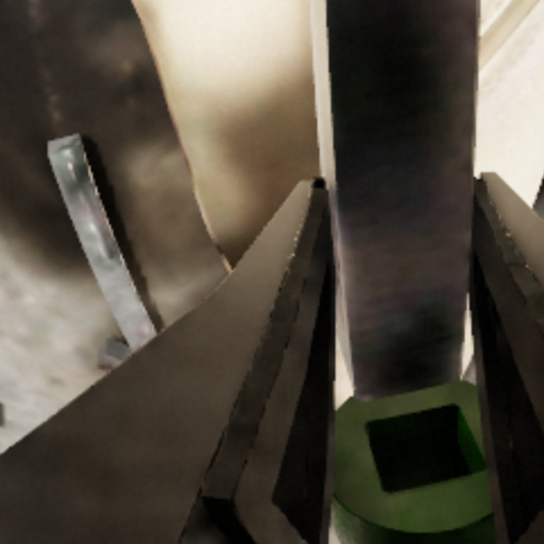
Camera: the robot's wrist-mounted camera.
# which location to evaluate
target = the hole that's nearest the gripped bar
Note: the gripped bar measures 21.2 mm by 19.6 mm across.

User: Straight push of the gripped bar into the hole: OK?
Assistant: Not yet. Shift the gripped bar 0.0050 m right and 0.0091 m to the near side. Then slide it straight in.

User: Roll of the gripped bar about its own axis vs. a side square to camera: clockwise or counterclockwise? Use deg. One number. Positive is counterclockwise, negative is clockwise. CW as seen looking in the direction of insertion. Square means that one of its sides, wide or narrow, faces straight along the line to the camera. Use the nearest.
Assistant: 14

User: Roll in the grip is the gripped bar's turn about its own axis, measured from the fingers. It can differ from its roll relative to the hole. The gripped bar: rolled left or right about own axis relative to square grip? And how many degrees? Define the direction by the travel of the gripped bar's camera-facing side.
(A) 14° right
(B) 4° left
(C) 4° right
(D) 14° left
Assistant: A

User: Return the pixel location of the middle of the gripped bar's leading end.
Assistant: (397, 357)

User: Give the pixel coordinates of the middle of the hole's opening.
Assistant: (423, 446)

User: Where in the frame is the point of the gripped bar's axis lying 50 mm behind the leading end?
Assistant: (392, 147)

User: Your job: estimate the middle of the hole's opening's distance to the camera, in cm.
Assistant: 13.7 cm

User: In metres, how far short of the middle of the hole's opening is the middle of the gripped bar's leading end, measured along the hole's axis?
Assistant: 0.0209 m

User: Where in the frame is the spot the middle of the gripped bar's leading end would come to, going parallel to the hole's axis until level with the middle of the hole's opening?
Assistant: (399, 415)
